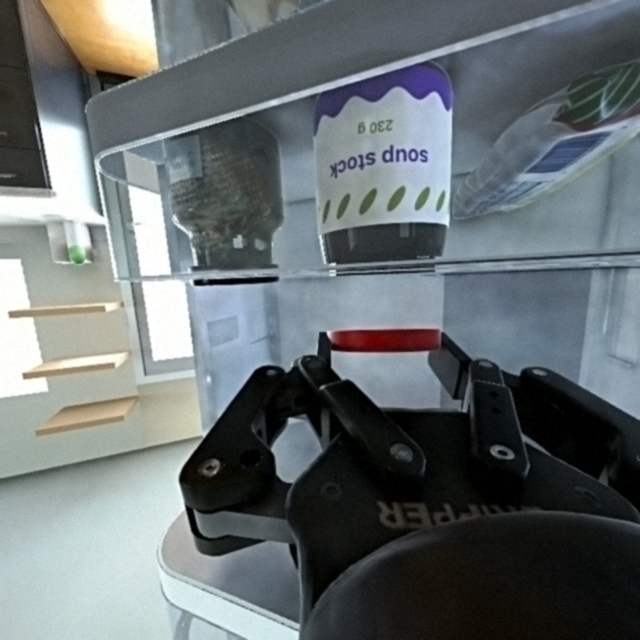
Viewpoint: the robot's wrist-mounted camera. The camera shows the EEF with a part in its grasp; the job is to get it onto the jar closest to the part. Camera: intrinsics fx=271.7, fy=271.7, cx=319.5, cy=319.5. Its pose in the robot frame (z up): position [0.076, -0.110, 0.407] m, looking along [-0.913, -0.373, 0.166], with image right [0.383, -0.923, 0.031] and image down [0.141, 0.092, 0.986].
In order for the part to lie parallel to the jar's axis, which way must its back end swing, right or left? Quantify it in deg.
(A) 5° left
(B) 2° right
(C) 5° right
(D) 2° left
D
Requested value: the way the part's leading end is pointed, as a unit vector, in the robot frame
[-0.20, -0.10, -0.98]
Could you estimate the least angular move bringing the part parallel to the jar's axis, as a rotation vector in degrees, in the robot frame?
[6, -11, 0]
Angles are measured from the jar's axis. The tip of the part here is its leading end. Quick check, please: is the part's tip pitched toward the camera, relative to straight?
No
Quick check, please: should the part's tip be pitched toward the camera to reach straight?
Yes
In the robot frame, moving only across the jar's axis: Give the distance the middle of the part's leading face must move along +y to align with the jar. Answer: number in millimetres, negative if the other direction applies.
1
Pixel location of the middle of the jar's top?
(380, 274)
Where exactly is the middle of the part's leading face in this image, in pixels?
(381, 330)
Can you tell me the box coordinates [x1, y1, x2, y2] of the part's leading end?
[326, 328, 440, 331]
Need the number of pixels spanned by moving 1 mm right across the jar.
1.8
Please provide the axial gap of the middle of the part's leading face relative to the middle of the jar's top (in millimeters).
32 mm
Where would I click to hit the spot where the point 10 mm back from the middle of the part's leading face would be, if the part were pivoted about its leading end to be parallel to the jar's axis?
(381, 346)
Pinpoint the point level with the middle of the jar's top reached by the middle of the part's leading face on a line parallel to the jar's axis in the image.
(381, 274)
